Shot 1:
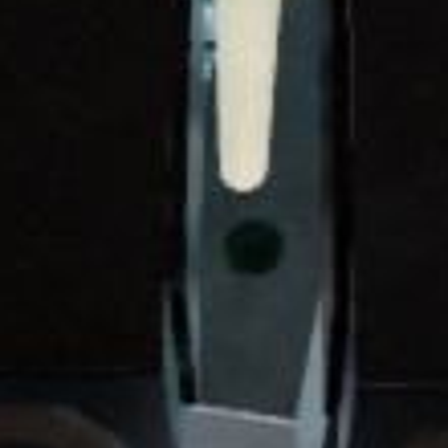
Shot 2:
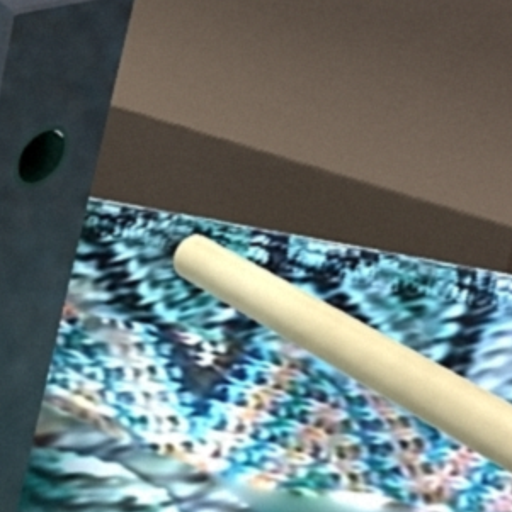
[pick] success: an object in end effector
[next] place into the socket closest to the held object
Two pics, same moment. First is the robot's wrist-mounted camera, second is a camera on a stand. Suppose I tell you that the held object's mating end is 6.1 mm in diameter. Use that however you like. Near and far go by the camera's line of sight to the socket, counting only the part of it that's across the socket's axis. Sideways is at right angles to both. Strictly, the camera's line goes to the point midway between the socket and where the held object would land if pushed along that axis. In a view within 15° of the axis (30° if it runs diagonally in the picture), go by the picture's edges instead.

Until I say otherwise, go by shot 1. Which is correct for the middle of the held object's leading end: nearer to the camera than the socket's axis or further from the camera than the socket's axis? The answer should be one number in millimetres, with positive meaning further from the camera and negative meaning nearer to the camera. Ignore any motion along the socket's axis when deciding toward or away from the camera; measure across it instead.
-2

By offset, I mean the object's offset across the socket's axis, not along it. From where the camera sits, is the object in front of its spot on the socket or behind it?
in front

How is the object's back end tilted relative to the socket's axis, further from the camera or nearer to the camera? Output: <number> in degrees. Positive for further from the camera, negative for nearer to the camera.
-12

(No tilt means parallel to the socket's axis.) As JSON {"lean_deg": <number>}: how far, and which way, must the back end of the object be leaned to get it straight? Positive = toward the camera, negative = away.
{"lean_deg": -12}

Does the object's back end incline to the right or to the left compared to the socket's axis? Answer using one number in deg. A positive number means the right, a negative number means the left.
2

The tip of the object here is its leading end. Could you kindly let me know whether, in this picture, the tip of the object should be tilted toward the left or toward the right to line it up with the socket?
The tip should be tilted toward the right.
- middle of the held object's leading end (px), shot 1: (243, 169)
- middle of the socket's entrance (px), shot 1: (253, 247)
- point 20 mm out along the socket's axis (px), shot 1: (247, 186)
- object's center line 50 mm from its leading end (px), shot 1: (246, 58)
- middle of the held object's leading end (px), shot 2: (186, 252)
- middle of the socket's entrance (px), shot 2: (41, 156)
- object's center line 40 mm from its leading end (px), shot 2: (407, 379)
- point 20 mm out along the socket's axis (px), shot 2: (135, 228)
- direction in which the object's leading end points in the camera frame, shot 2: [-0.58, -0.37, 0.72]
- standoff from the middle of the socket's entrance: 30 mm
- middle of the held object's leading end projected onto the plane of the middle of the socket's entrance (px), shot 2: (42, 144)
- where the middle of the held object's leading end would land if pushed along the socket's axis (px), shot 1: (252, 261)

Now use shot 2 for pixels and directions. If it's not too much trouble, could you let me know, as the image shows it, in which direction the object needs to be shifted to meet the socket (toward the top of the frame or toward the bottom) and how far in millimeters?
Toward the bottom of the frame, 1 mm

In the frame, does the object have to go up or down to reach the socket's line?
It has to go down in the frame.
